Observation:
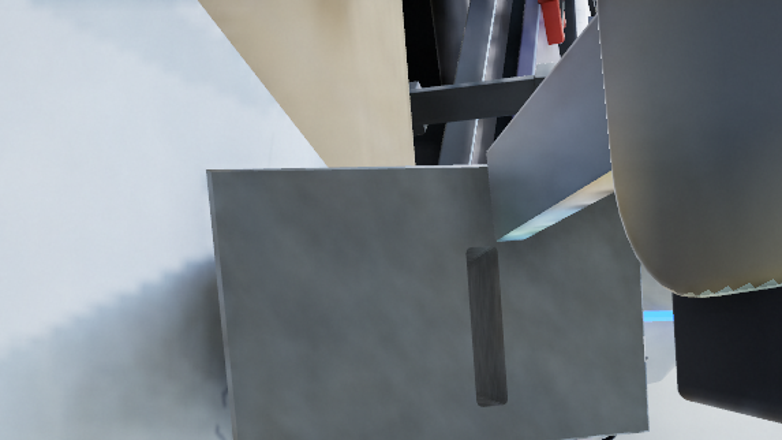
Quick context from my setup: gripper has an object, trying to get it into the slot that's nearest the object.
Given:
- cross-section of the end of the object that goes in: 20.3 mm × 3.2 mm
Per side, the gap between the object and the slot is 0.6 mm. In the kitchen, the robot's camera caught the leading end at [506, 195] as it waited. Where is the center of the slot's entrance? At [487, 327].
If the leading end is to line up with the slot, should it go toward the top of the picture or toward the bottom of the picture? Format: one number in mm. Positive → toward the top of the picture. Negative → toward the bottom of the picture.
-11.7
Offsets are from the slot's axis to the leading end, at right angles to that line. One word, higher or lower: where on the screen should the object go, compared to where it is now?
lower
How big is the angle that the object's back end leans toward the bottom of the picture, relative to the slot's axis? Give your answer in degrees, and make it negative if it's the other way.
1
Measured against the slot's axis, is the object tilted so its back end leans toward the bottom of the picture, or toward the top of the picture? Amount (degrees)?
Down, 1°
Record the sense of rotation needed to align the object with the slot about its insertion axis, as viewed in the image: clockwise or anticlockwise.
clockwise
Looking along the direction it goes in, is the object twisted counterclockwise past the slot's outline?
Yes.
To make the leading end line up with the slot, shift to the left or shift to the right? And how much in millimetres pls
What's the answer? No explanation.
Right, 3.8 mm
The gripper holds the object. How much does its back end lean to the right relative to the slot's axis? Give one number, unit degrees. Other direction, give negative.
0
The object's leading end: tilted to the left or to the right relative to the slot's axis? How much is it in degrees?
0°
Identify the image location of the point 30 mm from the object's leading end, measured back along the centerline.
[638, 80]
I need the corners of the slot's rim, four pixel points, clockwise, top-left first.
[465, 247], [497, 246], [508, 404], [476, 407]
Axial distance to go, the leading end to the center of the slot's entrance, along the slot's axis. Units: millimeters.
Unclear from nearly end-on: about 24 to 35 mm. A look from the side would settle it.
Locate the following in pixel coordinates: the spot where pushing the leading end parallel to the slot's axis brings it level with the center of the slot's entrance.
[459, 238]
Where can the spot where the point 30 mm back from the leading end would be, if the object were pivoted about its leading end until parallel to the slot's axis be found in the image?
[637, 74]
